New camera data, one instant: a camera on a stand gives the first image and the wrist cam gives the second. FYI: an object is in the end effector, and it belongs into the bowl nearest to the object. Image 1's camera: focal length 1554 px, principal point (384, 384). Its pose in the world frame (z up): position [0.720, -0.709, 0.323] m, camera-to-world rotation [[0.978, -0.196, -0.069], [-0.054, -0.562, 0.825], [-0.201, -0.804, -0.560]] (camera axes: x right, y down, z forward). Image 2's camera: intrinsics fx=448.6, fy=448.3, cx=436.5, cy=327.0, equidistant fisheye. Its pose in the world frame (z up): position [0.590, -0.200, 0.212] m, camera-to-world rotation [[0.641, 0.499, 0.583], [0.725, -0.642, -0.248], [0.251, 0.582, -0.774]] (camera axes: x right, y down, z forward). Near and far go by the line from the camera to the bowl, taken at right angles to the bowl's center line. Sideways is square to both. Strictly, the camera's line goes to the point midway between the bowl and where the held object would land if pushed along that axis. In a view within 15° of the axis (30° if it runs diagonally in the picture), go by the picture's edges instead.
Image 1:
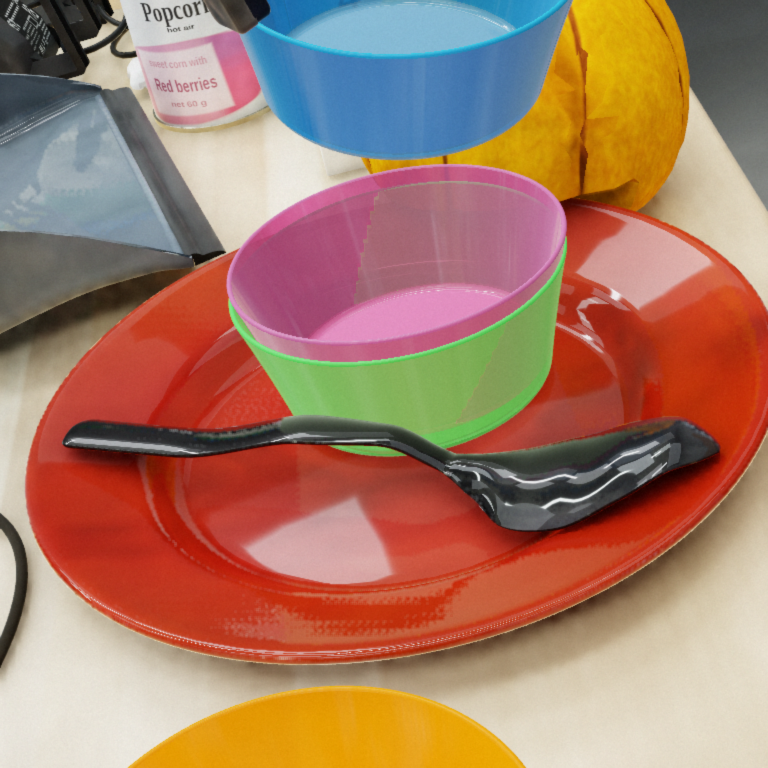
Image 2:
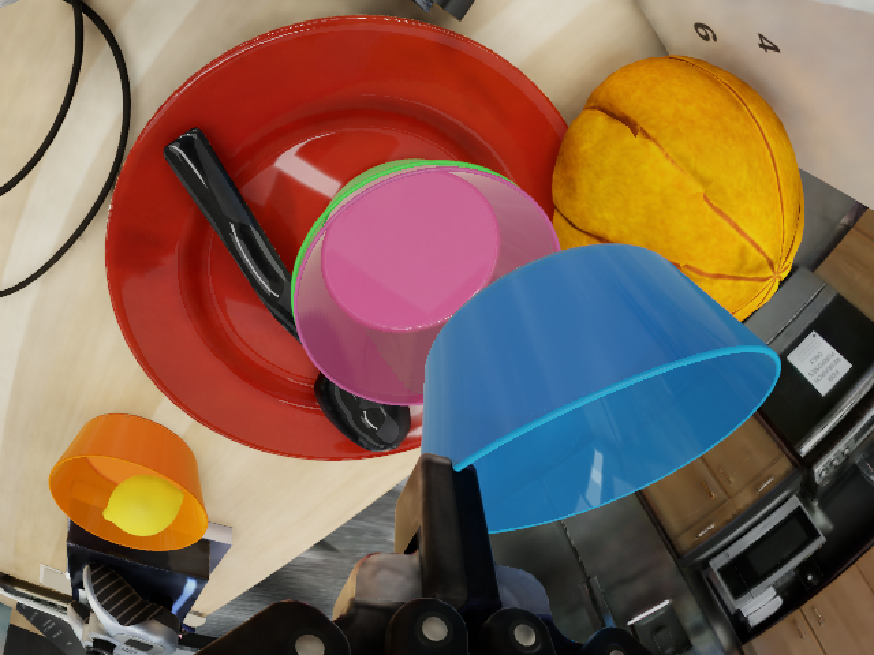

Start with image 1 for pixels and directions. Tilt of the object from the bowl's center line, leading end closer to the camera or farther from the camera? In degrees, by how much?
farther, 11°

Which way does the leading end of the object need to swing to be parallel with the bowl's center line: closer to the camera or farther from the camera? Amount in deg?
closer, 11°

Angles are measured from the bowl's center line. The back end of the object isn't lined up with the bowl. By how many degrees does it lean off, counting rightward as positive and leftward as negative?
+9°

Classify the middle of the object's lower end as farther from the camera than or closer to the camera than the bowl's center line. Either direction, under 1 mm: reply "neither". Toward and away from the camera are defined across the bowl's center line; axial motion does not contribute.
farther

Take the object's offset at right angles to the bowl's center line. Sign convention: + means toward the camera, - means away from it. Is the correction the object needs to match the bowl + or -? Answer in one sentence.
The correction is +.
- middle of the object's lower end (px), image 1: (402, 79)
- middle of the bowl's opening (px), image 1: (394, 247)
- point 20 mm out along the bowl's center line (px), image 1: (383, 197)
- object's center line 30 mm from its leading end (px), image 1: (400, 2)
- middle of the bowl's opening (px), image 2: (437, 303)
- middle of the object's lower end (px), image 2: (558, 343)
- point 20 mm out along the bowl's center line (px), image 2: (450, 331)
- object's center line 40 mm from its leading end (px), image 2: (601, 444)
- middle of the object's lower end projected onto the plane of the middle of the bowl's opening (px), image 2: (508, 276)
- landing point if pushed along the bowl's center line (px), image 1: (428, 199)

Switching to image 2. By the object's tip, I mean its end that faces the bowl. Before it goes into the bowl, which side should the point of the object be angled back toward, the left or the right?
It should be angled back toward the left.

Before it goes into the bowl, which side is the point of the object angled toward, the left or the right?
It's angled toward the right.
